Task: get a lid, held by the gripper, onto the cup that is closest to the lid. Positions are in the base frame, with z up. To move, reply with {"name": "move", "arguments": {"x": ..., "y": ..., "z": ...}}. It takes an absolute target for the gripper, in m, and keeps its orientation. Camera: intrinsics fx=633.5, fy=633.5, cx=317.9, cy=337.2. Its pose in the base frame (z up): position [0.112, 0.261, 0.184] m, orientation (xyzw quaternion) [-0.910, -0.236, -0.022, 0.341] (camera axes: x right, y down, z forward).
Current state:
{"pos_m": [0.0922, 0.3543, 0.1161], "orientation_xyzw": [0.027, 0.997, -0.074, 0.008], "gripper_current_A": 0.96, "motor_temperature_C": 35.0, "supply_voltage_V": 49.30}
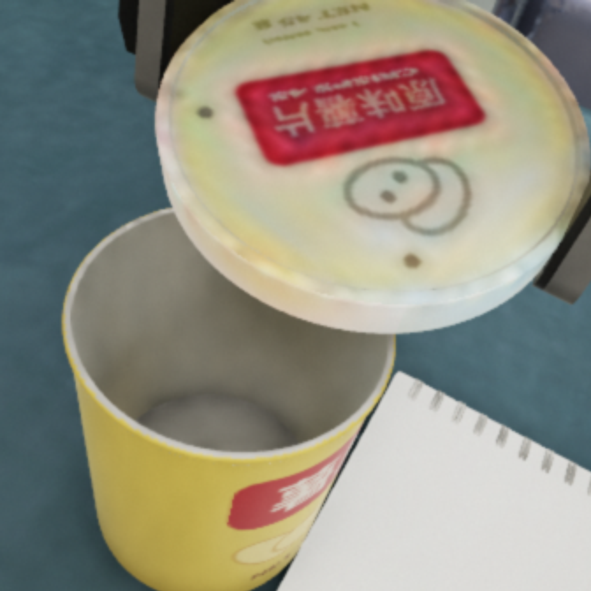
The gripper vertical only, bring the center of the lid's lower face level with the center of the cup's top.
{"name": "move", "arguments": {"x": 0.0922, "y": 0.3543, "z": 0.0803}}
